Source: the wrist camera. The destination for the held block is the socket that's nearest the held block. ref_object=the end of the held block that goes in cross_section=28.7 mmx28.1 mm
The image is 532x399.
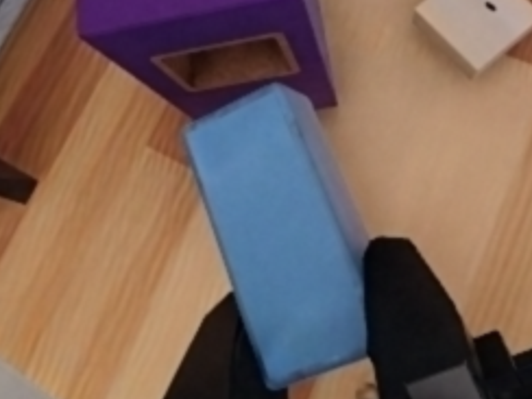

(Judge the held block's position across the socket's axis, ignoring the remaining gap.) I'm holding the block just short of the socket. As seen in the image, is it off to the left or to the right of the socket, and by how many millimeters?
To the right, 2.6 mm
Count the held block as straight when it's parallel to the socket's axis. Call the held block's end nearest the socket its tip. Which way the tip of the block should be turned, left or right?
It should be turned to the right.
